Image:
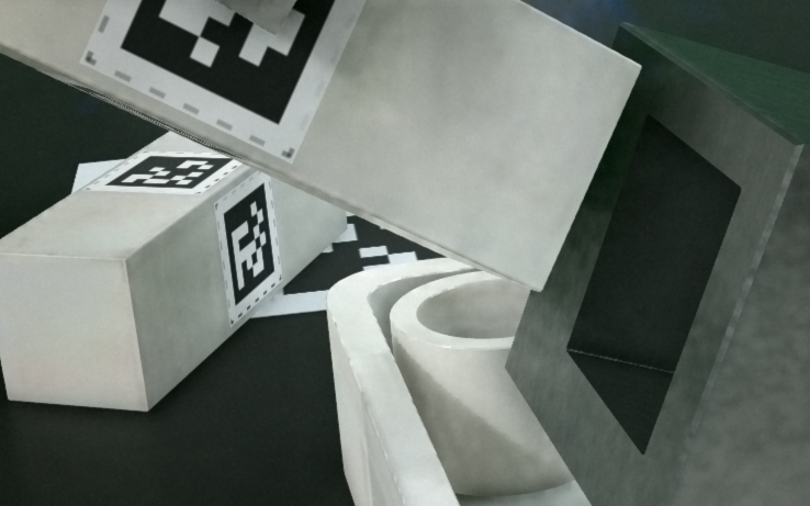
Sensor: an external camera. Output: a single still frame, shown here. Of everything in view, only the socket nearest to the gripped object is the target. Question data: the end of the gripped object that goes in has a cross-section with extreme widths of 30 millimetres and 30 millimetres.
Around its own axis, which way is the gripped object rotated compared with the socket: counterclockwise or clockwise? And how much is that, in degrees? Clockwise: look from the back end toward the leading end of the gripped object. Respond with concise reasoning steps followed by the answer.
Across its leading end, its midline runs from [493, 275] to [588, 61]
Matched to the socket, that would run from [484, 268] to [599, 64]
So it's rolled about 13° counterclockwise
So: counterclockwise, 13°
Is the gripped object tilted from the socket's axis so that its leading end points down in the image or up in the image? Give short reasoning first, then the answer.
Leading end at [541, 168]
30 mm back along its center line: [339, 68]
If it were straight, that would be at [318, 112]
The difference has a component of 46.6 px up in the image
At about 8.22 px/mm, that's 46.6 / 8.22 = 5.7 mm
Its back end leans asin(5.7 / 30) = 11° that way, so its leading end points down in the image
So: down
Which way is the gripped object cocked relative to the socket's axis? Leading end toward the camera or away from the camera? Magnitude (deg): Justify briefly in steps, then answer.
If it were straight, the gripped object would be seen about 71° from end-on
It's seen about 65° from end-on
Its back end leans 71 - 65 = 6° toward the camera, so its leading end points away from the camera
So: away, 6°
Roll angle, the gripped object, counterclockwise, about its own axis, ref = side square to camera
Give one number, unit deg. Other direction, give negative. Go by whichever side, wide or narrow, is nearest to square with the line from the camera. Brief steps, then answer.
Across its leading end, its midline runs from [493, 275] to [588, 61]
Square to the camera, that would run from [489, 272] to [593, 62]
So it's rolled about 6° counterclockwise
So: 6
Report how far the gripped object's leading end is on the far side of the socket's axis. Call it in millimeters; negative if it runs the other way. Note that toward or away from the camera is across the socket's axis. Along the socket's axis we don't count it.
19.2
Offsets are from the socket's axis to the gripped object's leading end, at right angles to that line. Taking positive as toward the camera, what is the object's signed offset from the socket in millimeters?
-19.2 mm
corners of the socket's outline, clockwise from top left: [647, 112], [742, 188], [643, 456], [565, 349]
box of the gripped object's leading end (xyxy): [450, 56, 643, 293]
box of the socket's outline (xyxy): [565, 112, 742, 456]
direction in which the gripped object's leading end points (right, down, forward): [0.84, 0.36, 0.40]
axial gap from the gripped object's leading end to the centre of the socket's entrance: 9.5 mm
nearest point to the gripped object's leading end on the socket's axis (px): [573, 259]
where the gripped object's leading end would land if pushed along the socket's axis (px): [608, 185]
